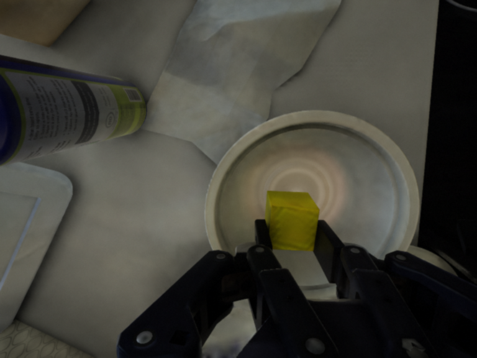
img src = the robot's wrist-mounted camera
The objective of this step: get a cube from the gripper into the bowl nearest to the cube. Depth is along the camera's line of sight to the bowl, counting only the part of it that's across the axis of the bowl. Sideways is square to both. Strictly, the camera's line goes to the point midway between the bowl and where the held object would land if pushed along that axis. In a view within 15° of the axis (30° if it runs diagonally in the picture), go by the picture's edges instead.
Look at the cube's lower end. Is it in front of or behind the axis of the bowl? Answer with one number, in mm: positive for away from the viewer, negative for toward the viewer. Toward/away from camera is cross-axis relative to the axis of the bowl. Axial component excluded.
-14.5
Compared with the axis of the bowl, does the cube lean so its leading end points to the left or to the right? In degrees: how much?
1° left
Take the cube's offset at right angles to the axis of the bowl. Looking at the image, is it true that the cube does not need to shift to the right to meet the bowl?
No
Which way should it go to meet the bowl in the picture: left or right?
Right
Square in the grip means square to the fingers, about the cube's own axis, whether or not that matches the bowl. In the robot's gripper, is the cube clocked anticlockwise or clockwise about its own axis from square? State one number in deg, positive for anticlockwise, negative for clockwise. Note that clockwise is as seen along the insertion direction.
-2
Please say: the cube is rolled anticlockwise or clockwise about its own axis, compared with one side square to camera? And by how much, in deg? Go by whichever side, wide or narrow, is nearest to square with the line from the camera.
24° clockwise
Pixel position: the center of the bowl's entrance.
[309, 218]
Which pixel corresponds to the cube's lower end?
[285, 210]
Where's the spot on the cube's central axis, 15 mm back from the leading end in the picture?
[289, 219]
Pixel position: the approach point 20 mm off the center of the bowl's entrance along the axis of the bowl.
[315, 231]
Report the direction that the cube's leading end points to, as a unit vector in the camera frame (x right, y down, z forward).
[0.01, -0.30, 0.95]
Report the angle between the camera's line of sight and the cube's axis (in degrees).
26
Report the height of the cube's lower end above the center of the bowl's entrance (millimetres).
2.8
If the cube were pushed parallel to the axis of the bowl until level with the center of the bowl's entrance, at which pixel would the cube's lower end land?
[285, 208]
